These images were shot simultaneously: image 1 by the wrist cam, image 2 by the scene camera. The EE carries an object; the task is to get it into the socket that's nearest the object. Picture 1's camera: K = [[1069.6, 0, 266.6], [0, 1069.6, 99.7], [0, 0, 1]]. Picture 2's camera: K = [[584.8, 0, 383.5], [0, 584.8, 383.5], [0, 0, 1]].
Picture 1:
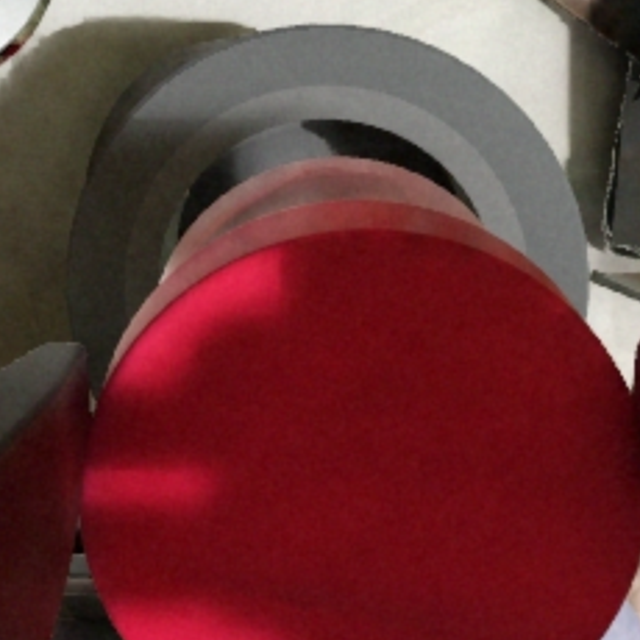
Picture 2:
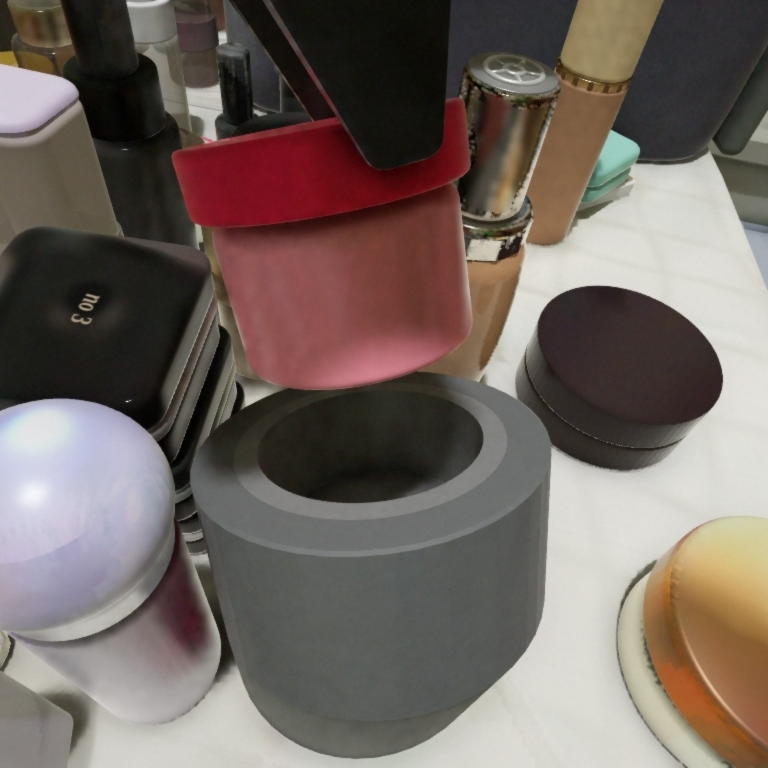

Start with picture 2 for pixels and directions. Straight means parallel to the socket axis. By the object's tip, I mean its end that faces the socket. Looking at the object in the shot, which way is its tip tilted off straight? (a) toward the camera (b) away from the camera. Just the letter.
b

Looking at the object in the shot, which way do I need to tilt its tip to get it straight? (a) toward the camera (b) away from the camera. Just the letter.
a

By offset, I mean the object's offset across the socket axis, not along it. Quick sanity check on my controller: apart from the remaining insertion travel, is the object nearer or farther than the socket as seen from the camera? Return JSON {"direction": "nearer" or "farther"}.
{"direction": "nearer"}

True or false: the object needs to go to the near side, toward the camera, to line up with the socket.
False

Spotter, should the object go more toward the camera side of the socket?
No

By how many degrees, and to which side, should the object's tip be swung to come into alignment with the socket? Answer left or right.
5 degrees, left

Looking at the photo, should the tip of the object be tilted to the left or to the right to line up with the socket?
To the left.
